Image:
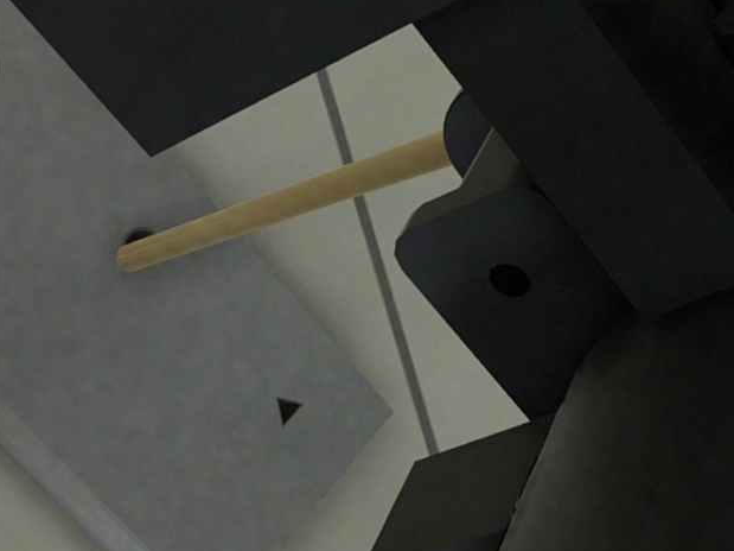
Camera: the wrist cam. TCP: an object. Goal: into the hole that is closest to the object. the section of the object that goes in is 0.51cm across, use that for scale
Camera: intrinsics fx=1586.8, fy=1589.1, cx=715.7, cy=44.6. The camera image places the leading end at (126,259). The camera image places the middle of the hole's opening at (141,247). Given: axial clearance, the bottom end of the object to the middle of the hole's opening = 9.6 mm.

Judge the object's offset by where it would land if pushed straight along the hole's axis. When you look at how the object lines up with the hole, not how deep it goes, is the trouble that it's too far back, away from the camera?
No
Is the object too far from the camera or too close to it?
Too close to the camera, by 7.1 mm.
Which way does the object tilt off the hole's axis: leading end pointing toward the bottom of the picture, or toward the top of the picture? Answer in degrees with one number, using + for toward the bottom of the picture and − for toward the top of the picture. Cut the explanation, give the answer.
8.9
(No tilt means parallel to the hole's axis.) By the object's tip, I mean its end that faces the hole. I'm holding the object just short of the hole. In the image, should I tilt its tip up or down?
Up
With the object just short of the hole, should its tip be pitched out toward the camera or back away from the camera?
Back away from the camera
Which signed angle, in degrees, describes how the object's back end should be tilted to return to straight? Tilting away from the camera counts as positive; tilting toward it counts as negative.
-8.1°
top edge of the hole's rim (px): (140,230)
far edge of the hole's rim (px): (157,246)
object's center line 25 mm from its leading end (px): (204,232)
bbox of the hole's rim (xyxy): [124, 230, 157, 264]
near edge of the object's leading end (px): (114,259)
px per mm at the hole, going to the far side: 5.0
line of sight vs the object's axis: 32.8 deg
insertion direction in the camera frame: [-0.69, 0.12, 0.71]
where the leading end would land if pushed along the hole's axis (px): (105,260)
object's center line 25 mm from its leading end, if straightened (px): (187,255)
